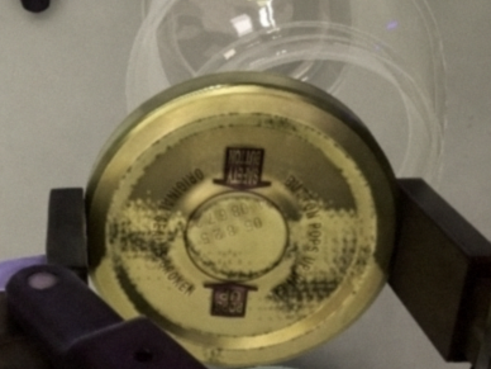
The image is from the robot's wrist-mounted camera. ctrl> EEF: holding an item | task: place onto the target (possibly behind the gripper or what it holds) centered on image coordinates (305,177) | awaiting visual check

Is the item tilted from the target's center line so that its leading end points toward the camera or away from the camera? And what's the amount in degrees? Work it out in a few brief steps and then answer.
If it were straight, the item would be seen about 27° from end-on
It's seen about 26° from end-on
Its back end leans 27 - 26 = 1° toward the camera, so its leading end points away from the camera
Final answer: away, 1°
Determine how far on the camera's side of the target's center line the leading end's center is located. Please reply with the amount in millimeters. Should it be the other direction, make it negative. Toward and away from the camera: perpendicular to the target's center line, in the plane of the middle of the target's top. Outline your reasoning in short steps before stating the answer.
Leading end at (234, 219), target at (305, 177)
Gap along the axis ≈ 6.9 mm
Pushed straight on, it lands at (232, 206)
Its miss has a component of 10.3 px away from the camera
Scale that way ≈ 4.04 px/mm
Offset = 10.3 / 4.04 = 2.5 mm
Final answer: -2.5
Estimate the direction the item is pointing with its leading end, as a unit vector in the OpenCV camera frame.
[0.10, -0.43, 0.90]
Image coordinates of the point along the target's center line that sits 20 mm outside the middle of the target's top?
(320, 218)
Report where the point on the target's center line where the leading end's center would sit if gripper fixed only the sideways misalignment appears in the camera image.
(310, 190)
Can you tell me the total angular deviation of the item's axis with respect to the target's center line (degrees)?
1°
